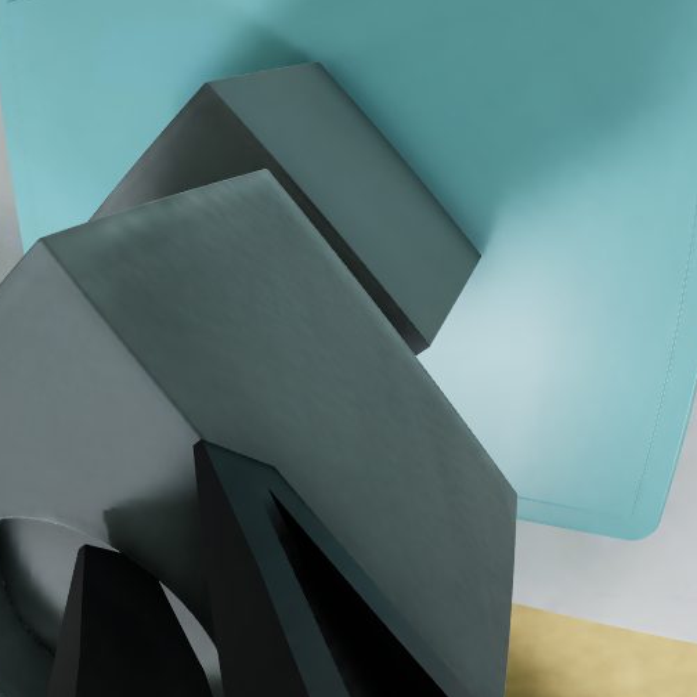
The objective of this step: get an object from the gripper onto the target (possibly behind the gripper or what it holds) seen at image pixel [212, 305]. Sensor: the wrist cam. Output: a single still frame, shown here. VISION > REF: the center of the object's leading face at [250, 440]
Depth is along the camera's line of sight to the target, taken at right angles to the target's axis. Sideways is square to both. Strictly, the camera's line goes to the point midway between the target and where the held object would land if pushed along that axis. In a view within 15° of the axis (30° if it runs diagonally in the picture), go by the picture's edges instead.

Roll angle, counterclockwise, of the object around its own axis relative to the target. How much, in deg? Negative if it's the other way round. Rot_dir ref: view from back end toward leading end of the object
-1
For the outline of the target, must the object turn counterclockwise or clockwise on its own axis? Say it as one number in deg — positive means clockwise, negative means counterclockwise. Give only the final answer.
-1
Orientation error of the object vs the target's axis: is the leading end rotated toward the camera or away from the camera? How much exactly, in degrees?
Away, 9 degrees
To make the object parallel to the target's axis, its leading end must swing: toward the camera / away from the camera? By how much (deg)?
Toward, 9 degrees
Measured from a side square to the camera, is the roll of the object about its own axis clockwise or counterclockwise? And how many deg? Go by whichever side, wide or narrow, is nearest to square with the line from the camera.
Clockwise, 14 degrees
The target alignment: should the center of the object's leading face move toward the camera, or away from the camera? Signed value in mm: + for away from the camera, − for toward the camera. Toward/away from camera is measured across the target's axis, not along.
+10
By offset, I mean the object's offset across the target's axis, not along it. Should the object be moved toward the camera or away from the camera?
away from the camera
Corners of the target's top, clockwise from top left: [206, 79], [432, 347], [221, 485], [43, 276]
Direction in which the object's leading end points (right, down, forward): [0.29, -0.39, 0.87]
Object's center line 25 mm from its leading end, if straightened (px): [199, 499]
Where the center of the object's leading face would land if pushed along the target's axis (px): [312, 369]
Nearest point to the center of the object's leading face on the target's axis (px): [136, 363]
